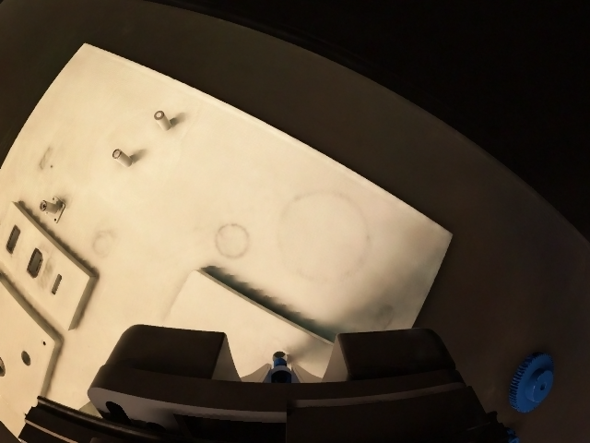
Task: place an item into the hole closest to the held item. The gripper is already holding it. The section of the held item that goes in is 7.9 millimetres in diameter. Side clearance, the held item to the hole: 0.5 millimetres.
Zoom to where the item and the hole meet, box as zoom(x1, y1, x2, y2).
zoom(220, 310, 320, 410)
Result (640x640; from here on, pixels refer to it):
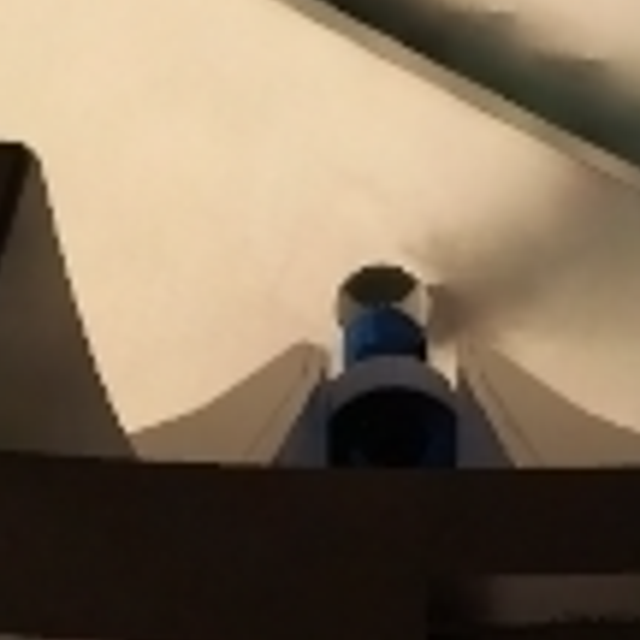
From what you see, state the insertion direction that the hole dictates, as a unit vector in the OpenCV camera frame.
[-0.08, 0.15, 0.99]
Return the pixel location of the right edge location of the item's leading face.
(426, 339)
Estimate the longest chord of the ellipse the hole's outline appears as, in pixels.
92 px
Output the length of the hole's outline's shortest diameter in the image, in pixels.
84 px
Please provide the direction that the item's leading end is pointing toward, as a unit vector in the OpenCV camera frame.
[-0.08, 0.13, 0.99]
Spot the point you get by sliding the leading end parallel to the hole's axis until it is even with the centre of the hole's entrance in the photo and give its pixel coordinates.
(382, 326)
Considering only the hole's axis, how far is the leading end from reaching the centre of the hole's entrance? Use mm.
5.0 mm
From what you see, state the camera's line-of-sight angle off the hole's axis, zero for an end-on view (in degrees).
18°
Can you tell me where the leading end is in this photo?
(384, 343)
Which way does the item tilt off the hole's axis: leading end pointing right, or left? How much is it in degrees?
0°
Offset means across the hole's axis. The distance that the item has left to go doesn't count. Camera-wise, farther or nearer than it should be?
Farther
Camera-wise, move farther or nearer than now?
Nearer
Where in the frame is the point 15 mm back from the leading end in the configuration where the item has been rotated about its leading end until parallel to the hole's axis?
(389, 396)
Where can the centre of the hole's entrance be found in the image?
(382, 307)
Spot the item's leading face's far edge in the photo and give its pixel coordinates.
(388, 381)
